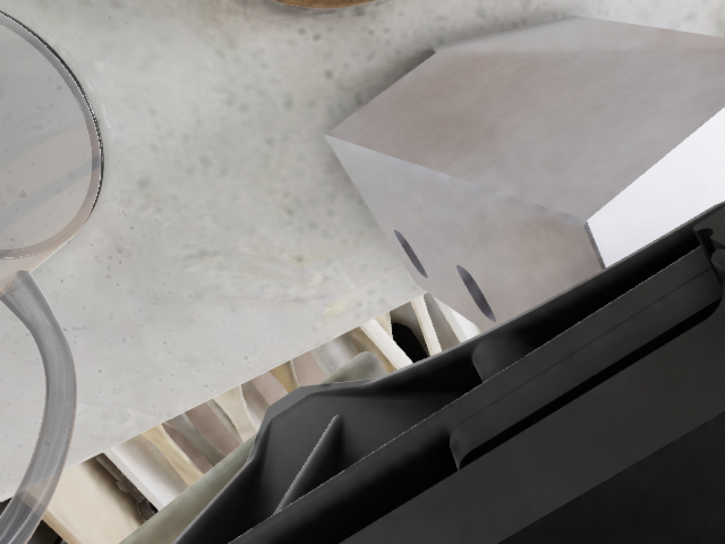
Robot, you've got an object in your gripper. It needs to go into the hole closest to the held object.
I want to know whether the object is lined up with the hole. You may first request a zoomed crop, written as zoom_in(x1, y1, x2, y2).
zoom_in(320, 190, 550, 420)
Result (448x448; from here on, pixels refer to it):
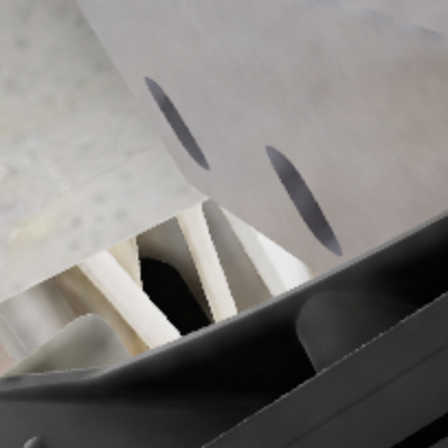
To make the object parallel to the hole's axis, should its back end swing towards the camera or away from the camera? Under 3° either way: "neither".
neither
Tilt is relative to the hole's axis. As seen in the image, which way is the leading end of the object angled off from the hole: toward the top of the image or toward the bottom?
bottom
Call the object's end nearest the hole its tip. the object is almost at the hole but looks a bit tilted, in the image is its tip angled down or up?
its tip is angled down.
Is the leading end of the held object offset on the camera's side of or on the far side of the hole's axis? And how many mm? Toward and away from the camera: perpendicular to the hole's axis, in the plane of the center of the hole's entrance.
camera's side, 7 mm
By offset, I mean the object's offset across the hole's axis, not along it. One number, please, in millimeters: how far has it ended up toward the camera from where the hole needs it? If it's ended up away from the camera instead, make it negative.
+7 mm
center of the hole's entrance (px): (304, 201)
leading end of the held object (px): (126, 351)
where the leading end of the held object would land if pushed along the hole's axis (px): (315, 195)
